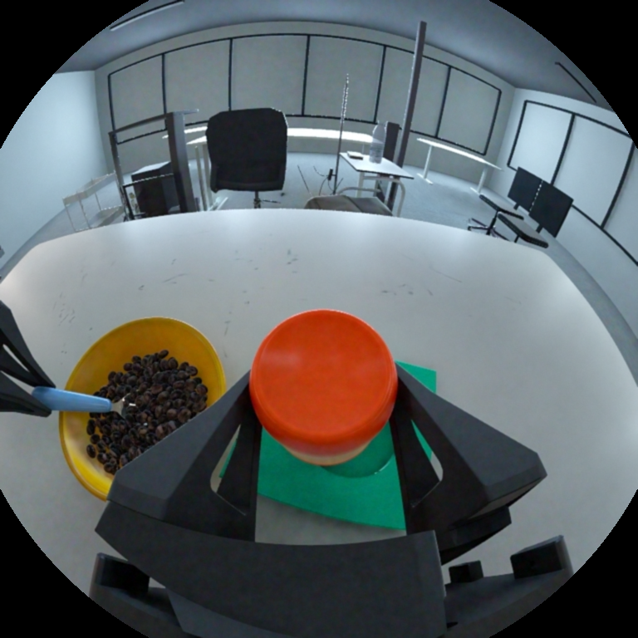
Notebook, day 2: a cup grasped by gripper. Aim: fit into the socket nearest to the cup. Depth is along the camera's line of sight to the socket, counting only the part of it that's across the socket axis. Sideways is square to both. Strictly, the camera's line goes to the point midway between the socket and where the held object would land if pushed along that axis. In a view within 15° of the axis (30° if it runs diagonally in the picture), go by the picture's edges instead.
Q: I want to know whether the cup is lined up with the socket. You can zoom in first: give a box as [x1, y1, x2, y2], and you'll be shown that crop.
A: [150, 240, 450, 540]
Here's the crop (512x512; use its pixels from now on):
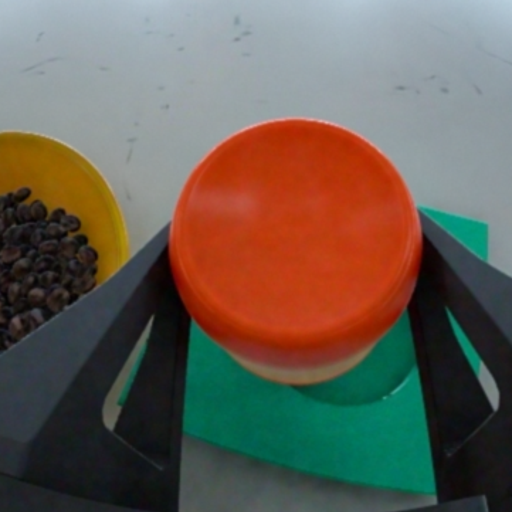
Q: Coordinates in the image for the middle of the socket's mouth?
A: (347, 321)
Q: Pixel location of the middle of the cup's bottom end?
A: (298, 295)
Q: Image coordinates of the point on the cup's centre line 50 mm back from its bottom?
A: (296, 264)
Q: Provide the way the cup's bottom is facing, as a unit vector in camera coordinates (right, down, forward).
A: [0.03, 0.52, 0.85]
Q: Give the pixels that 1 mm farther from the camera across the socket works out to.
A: 2.3
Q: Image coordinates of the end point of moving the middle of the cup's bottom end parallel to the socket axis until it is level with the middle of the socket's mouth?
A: (296, 303)
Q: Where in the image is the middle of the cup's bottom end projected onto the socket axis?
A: (352, 313)
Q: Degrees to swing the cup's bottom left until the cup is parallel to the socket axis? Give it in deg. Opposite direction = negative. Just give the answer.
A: 0.9
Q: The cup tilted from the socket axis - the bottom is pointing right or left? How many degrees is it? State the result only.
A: right, 0.9°
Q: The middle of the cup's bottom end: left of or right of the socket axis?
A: left
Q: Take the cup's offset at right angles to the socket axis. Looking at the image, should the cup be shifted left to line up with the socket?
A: No
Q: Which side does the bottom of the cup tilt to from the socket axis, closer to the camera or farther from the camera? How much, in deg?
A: farther, 12.6°
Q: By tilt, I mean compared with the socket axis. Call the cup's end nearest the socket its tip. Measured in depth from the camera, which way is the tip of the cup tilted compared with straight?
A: Away from the camera
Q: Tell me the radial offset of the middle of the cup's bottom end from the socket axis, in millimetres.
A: 21.9 mm
